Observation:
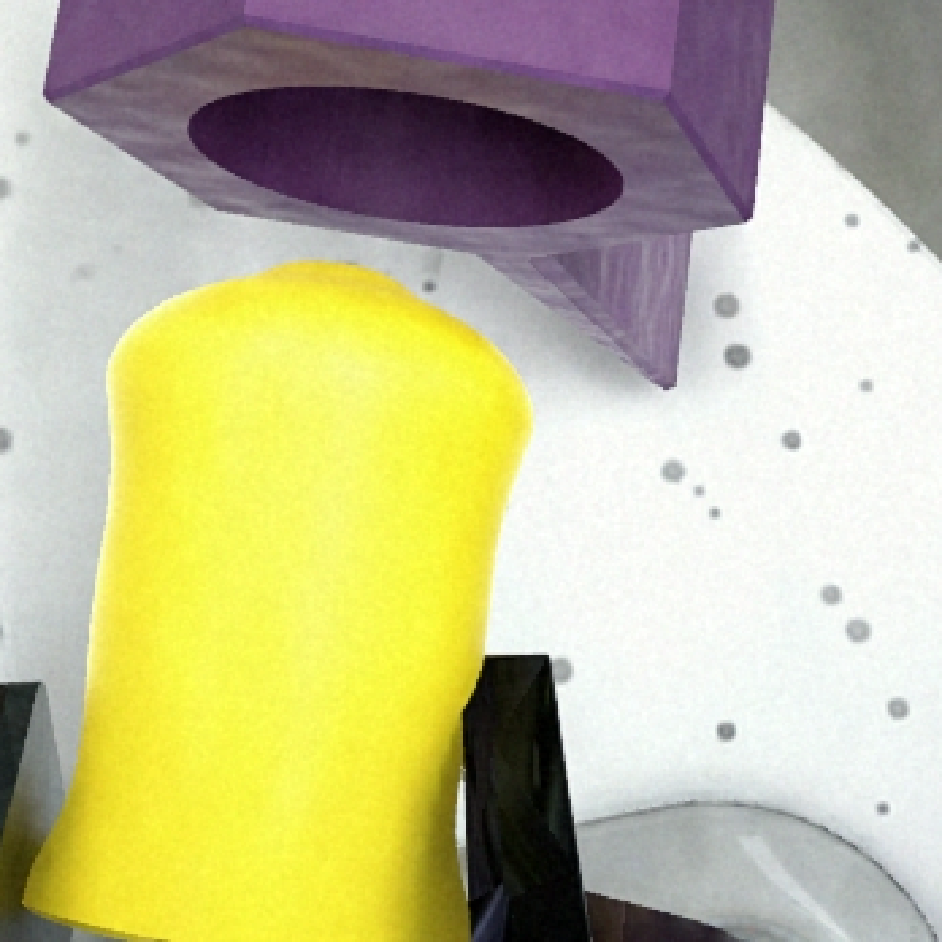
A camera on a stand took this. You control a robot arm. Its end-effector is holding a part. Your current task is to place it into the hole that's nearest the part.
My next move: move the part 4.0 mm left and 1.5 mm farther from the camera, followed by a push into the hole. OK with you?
Not yet. That move goes the wrong way. Move the part 4.0 mm right and 1.5 mm farther from the camera. Then push it straight in.

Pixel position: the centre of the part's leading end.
[338, 270]

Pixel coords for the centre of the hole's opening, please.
[405, 164]

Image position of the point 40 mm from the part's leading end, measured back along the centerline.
[266, 792]

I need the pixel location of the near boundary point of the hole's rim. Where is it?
[418, 93]

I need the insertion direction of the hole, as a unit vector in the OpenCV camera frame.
[0.13, -0.97, 0.19]

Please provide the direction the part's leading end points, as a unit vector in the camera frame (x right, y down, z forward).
[0.13, -0.97, 0.19]

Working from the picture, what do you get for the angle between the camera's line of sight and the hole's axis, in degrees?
73°

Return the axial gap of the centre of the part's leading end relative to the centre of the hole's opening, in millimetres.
9.8 mm

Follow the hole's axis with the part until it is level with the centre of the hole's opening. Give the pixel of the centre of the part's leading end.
[356, 151]
